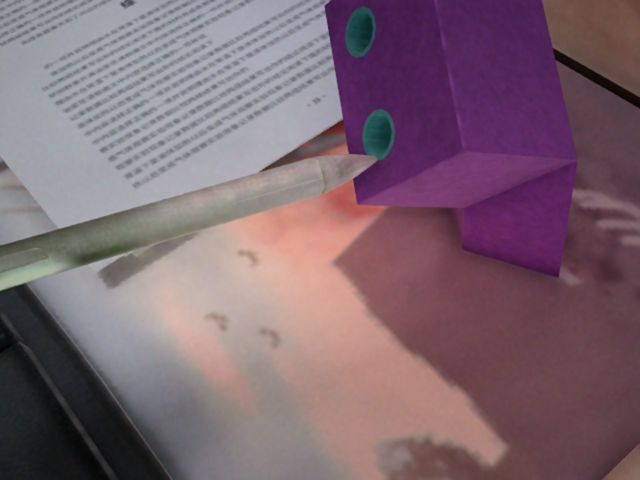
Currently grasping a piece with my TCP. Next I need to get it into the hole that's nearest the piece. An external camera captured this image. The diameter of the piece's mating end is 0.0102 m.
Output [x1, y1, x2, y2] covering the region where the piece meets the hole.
[240, 30, 500, 290]
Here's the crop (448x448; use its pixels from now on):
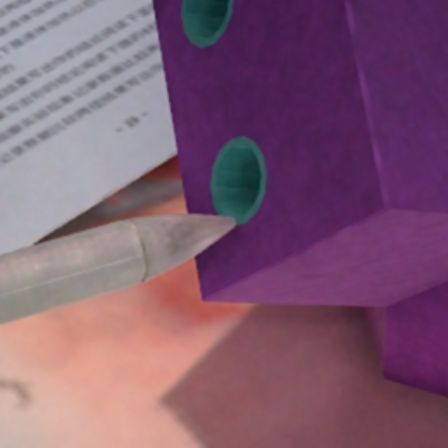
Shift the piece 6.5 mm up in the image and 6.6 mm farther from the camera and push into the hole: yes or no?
No. Swing the piece's tail end 18° up in the image and 13° closer to the camera, pivoting on its leading end. Then make that move, and guide it straight in.
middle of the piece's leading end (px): (233, 221)
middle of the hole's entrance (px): (237, 181)
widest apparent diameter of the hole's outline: 72 px
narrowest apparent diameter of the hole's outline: 44 px
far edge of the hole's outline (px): (215, 179)
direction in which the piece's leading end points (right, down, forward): [0.90, -0.29, 0.33]
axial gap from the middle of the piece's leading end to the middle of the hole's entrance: 5.4 mm
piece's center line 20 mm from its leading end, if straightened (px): (128, 214)
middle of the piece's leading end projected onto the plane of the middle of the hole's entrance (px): (260, 223)
